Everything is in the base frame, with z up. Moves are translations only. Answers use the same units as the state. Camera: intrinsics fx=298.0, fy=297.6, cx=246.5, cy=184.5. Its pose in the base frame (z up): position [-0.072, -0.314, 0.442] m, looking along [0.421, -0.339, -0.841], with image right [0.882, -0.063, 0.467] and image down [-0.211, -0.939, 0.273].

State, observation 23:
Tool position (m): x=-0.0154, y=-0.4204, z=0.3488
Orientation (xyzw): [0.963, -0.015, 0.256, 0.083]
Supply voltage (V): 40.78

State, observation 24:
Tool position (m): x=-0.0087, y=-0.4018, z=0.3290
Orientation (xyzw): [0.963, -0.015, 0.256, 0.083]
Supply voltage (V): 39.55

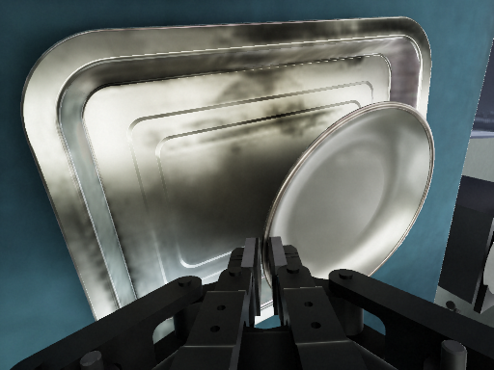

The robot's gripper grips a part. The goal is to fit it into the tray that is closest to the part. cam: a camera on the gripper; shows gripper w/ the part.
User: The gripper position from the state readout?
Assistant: x=-0.0087, y=-0.4018, z=0.3290

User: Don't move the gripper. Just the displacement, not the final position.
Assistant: x=0.0000, y=0.0000, z=0.0000

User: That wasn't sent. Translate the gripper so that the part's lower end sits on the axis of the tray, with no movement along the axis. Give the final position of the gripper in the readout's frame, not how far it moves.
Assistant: x=-0.0362, y=-0.3859, z=0.3290
